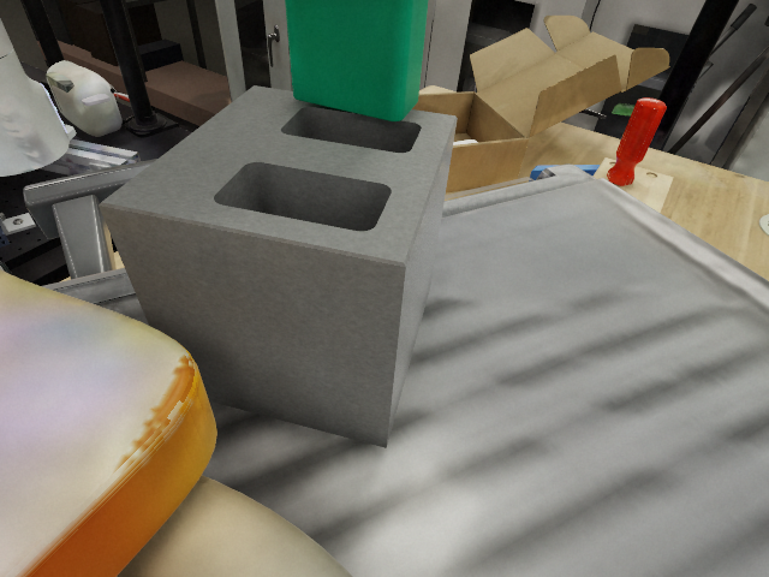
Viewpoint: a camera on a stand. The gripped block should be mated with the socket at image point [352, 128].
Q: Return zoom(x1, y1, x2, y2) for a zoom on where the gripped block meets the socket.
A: zoom(230, 0, 520, 290)
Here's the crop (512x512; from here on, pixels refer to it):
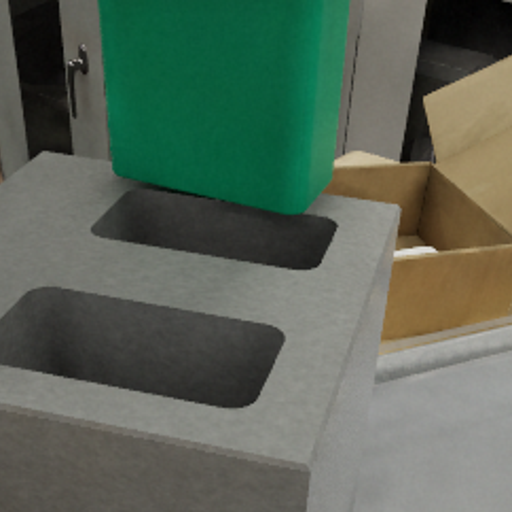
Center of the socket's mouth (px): [216, 226]
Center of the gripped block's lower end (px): [223, 175]
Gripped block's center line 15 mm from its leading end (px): [224, 58]
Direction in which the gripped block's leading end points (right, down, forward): [-0.05, 0.71, 0.71]
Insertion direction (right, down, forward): [-0.05, 0.73, 0.68]
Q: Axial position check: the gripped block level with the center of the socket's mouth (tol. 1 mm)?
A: Yes
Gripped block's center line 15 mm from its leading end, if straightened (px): [224, 57]
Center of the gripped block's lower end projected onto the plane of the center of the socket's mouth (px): [223, 181]
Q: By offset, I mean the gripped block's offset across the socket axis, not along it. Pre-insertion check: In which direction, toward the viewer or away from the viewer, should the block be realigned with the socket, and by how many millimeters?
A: Toward the viewer, 14.7 mm
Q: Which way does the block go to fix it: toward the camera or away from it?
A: Toward the camera, 14.7 mm.
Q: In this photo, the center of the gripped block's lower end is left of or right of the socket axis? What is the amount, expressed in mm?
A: Right, 0.8 mm
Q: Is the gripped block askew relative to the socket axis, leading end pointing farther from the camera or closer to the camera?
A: Farther
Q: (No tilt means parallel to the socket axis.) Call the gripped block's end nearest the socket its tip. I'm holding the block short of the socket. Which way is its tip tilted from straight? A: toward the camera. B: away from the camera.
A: B
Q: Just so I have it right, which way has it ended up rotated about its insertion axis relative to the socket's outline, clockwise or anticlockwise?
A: Clockwise
